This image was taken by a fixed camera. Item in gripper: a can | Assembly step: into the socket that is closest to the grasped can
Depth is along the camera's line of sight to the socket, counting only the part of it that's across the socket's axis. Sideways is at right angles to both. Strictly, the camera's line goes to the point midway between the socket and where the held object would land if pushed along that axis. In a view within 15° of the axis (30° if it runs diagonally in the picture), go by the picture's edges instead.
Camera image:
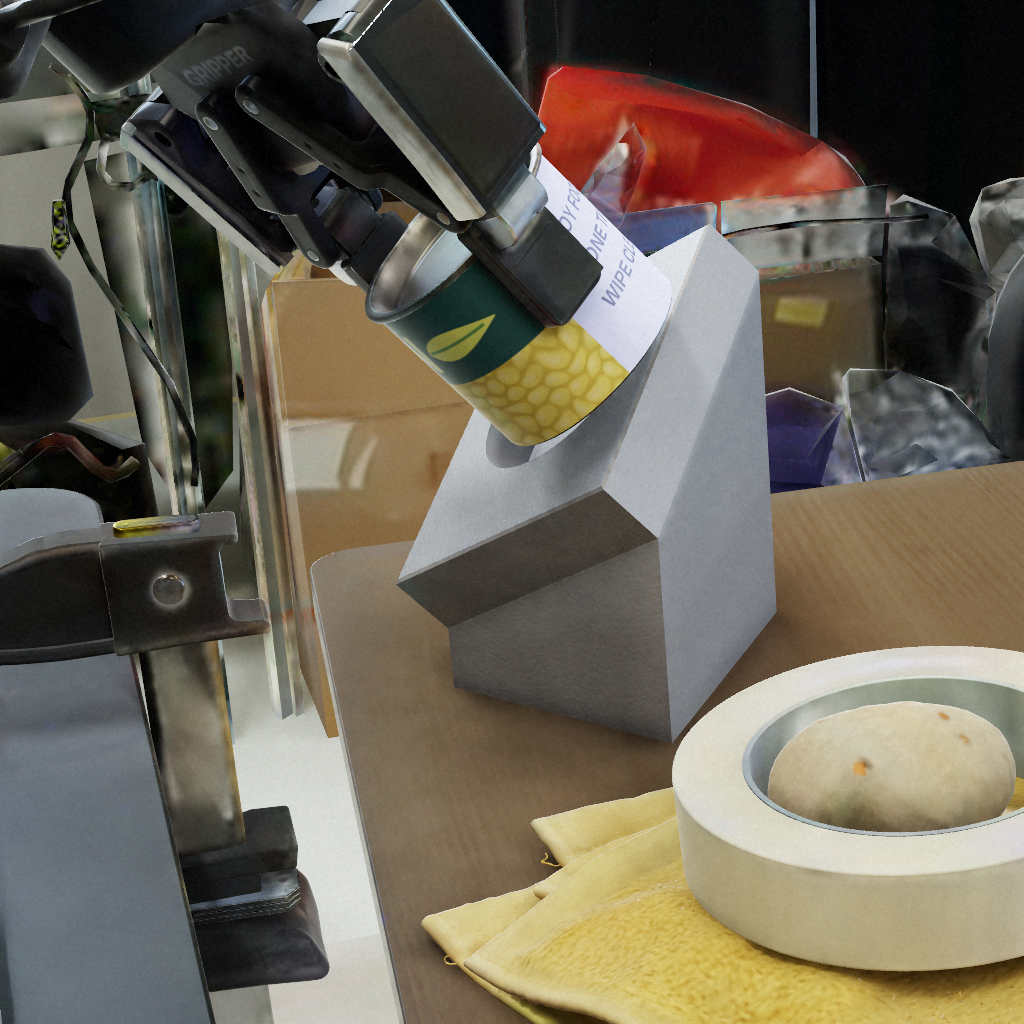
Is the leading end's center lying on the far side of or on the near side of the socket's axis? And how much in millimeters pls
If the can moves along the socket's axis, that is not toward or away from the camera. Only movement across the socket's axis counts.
near side, 36 mm
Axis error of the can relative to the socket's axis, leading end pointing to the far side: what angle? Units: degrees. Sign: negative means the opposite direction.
-1
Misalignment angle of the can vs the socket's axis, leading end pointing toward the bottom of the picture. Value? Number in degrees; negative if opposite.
+1
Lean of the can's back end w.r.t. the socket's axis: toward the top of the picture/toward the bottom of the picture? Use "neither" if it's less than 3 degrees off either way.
neither
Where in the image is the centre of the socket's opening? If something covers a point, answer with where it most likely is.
[563, 382]
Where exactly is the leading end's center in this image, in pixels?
[589, 360]
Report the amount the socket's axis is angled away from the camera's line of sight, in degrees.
69 degrees
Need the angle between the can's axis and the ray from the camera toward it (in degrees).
70 degrees
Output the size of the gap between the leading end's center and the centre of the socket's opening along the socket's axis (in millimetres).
13 mm
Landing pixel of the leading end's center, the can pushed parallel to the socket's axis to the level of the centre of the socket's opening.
[620, 389]
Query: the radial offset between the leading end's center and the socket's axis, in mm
38 mm
